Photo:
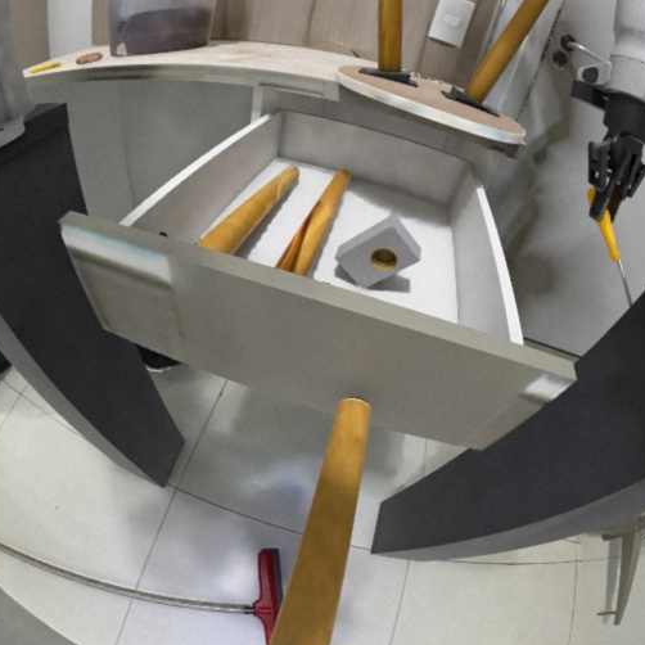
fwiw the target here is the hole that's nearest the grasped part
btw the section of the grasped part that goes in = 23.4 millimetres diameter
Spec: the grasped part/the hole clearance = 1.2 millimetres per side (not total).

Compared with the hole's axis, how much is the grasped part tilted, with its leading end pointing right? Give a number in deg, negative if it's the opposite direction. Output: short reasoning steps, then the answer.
Leading end at (355, 401)
50 mm back along its center line: (343, 465)
If it were straight, that would be at (341, 467)
The difference has a component of 1.5 px right
At about 1.6 px/mm, that's 1.5 / 1.6 = 0.9 mm
Its tail end leans asin(0.9 / 50) = 1° that way, so its leading end points left
Final answer: -1

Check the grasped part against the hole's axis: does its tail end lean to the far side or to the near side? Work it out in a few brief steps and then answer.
If it were straight, the grasped part would be seen about 61° from end-on
It's seen about 56° from end-on
Its tail end leans 61 - 56 = 5° to the near side, so its leading end points to the far side
Final answer: Near side

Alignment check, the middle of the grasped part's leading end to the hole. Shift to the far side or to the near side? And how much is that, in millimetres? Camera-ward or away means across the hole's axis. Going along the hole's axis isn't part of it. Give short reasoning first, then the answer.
Leading end at (355, 401), hole at (383, 260)
Gap along the axis ≈ 148.7 mm
Pushed straight in, it lands at (381, 270)
Its miss has a component of 10.2 px to the far side
Scale that way ≈ 0.8 px/mm
Offset = 10.2 / 0.8 = 12.7 mm
Final answer: 12.7 mm to the near side

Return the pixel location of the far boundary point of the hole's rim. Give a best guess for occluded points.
(381, 270)

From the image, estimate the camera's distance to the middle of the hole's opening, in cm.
33.3 cm

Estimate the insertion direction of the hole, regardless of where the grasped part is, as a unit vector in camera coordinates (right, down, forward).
[0.22, -0.70, 0.68]

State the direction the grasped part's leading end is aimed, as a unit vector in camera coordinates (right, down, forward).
[0.19, -0.63, 0.75]

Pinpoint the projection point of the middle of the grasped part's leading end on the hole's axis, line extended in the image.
(358, 392)
